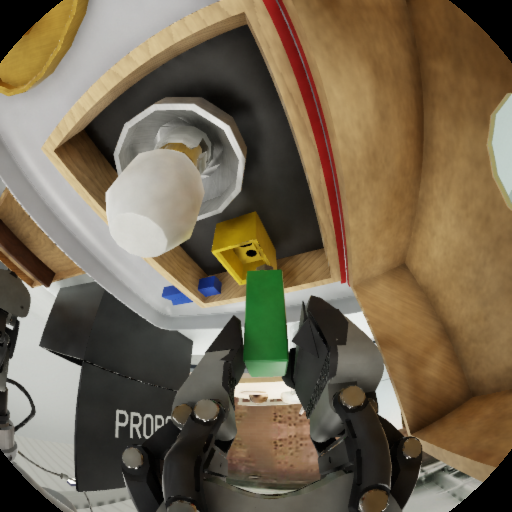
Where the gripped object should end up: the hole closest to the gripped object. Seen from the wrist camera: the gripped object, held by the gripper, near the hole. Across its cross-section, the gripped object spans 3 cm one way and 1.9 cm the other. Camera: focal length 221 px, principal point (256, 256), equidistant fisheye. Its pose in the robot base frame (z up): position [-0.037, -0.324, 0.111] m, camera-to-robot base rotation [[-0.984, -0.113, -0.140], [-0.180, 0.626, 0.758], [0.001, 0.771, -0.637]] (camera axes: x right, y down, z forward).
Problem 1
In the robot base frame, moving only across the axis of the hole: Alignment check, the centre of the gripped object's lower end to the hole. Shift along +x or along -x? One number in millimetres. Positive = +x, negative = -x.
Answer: 11
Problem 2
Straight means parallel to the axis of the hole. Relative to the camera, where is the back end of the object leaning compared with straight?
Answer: Toward the camera
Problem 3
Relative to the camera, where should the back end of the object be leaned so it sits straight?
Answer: Away from the camera
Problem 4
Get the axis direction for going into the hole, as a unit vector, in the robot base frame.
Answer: [0.00, 0.00, -1.00]
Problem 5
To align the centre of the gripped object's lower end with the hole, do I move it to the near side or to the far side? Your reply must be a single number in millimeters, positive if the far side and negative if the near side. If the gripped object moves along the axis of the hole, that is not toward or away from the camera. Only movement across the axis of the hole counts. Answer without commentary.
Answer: -3
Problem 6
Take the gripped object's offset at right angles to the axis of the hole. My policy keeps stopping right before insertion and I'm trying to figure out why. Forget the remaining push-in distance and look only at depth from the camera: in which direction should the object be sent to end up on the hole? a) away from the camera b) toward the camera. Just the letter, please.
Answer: b
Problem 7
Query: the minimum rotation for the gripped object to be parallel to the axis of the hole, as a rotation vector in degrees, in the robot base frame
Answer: [-4, -1, 0]
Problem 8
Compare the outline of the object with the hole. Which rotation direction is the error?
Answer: Clockwise
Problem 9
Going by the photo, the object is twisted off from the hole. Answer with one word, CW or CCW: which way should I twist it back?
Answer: CCW
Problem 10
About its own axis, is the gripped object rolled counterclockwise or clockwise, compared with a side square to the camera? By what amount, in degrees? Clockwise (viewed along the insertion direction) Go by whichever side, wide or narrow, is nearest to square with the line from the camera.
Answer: Counterclockwise, 2°
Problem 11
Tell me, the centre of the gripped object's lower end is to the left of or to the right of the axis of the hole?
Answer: Right
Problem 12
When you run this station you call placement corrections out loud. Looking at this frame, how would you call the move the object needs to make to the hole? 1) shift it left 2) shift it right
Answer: 1
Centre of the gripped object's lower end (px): (265, 275)
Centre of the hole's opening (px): (246, 265)
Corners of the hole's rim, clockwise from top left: (216, 253), (253, 243), (273, 276), (241, 283)
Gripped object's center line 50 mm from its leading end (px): (266, 357)
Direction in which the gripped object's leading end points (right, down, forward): [0.01, -0.72, 0.69]
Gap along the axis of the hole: 5 mm
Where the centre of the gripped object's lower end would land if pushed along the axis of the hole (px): (265, 268)
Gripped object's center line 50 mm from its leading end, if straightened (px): (267, 359)
